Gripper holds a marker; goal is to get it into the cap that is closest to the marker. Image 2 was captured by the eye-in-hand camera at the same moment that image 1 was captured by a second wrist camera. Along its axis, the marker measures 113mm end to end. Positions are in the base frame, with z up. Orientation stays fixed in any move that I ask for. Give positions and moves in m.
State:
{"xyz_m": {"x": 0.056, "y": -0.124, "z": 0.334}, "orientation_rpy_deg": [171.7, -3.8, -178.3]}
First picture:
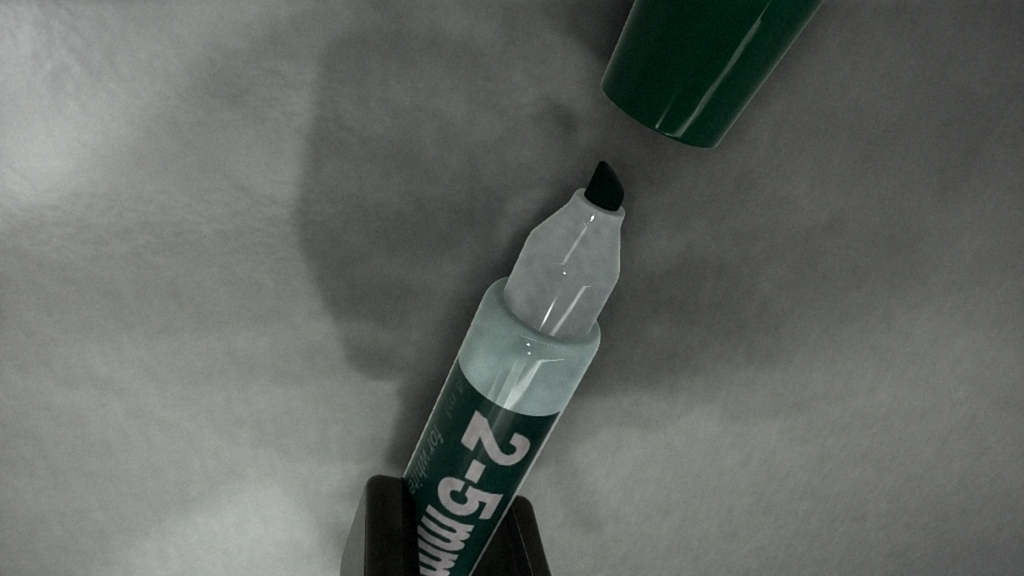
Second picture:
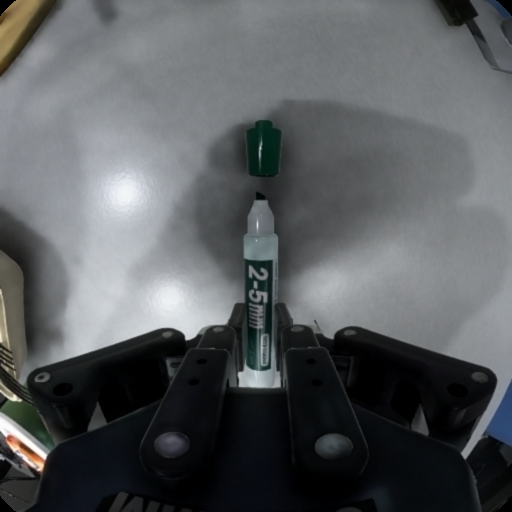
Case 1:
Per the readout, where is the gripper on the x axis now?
0.056
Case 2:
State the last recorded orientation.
[171.7, -3.8, -178.3]
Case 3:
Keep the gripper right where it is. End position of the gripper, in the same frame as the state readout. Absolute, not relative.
{"x": 0.056, "y": -0.124, "z": 0.334}
